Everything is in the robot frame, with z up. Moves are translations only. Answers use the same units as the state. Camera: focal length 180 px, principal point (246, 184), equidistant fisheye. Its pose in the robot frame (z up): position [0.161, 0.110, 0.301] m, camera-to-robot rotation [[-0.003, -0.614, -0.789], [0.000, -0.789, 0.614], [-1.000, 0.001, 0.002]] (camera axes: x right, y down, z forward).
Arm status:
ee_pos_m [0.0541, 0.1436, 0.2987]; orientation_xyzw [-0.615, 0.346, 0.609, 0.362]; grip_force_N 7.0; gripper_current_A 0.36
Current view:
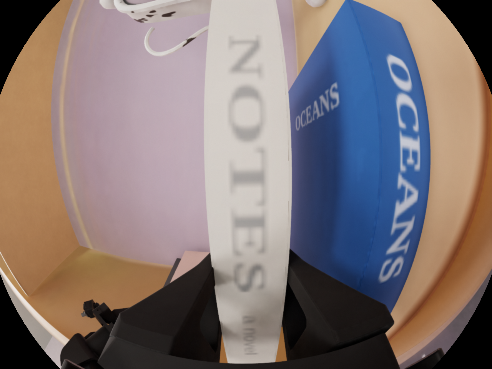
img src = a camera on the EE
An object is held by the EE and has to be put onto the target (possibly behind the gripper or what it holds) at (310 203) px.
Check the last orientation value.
[-0.615, 0.346, 0.609, 0.362]

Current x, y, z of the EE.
[0.0541, 0.1436, 0.2987]
